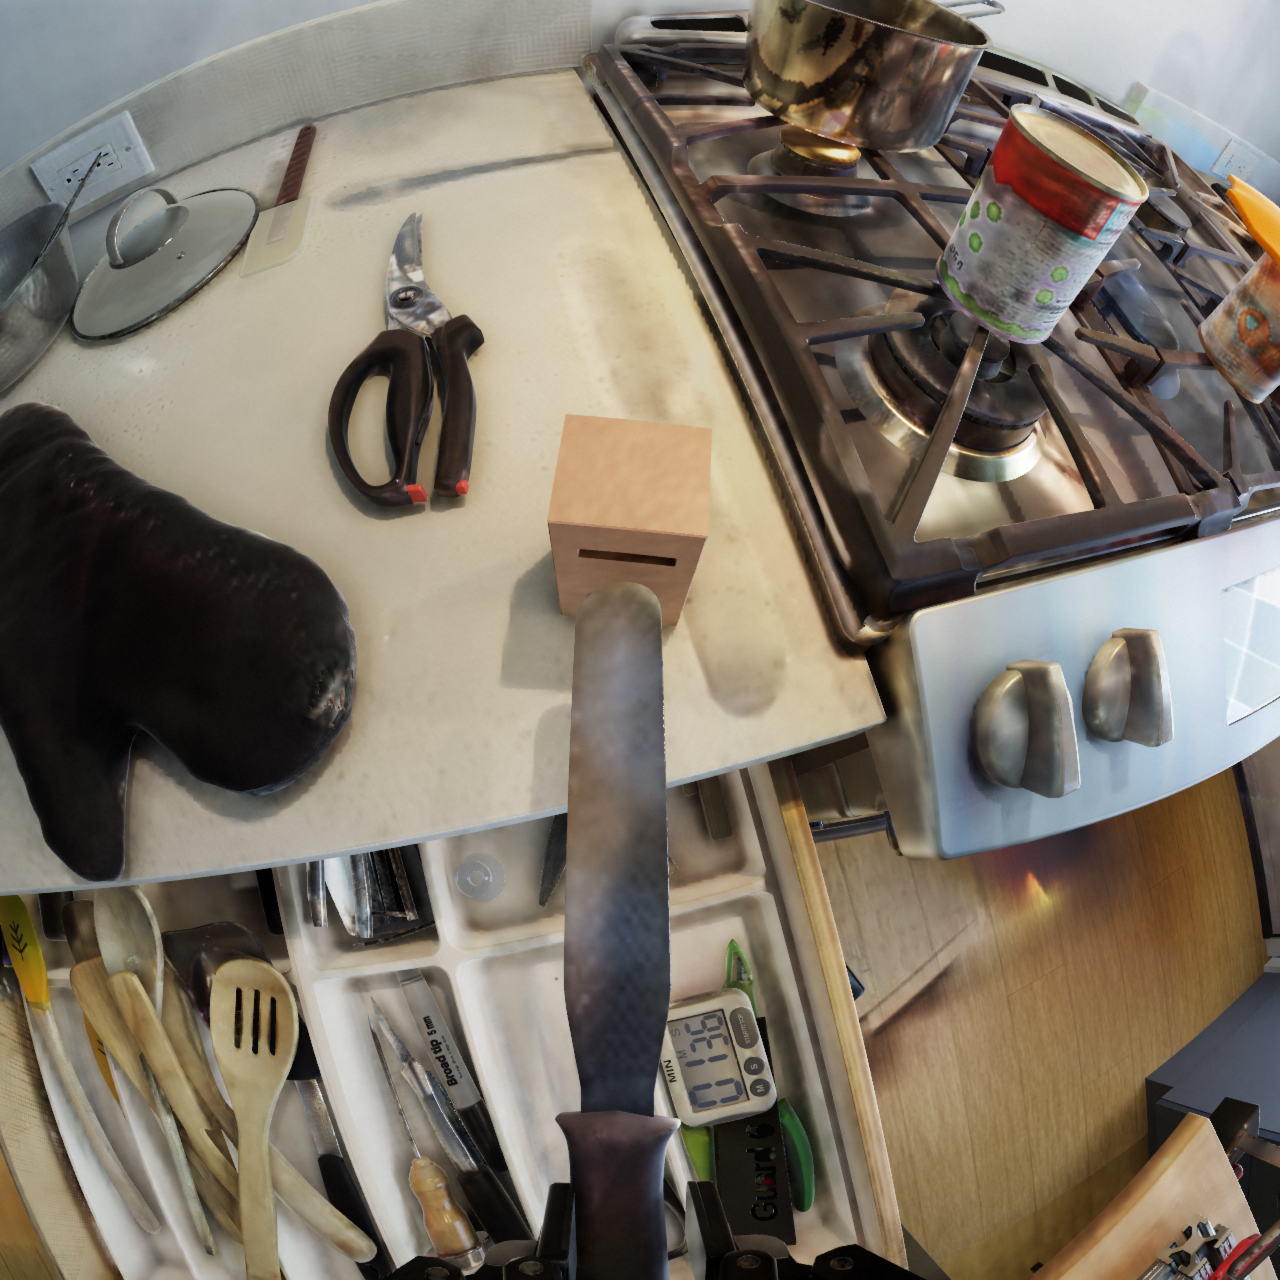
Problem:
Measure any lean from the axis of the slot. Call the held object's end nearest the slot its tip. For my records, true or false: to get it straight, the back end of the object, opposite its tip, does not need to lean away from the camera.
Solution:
False

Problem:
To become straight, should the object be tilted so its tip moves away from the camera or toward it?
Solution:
It should be tilted so its tip moves toward the camera.

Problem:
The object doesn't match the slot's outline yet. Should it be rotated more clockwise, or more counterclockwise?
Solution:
It should be rotated more clockwise.

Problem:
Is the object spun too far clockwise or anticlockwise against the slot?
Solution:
anticlockwise

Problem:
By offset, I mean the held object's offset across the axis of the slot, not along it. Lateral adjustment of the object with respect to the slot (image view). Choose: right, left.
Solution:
Right

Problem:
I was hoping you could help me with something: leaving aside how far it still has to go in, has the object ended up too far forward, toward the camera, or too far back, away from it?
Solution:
forward

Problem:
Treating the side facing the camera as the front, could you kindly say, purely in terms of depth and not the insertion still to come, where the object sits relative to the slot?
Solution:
In front of it

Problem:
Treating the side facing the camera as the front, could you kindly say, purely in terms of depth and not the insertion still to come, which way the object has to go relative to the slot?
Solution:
Toward the back

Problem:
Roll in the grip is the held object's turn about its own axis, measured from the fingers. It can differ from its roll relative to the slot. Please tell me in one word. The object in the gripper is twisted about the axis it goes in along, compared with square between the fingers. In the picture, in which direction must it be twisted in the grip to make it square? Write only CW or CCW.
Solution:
CW

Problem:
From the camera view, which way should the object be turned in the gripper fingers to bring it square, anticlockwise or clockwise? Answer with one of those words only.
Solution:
clockwise

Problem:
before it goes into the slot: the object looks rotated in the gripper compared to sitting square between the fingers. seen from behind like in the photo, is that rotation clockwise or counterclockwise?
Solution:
counterclockwise

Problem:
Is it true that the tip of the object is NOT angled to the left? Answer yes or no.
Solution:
no
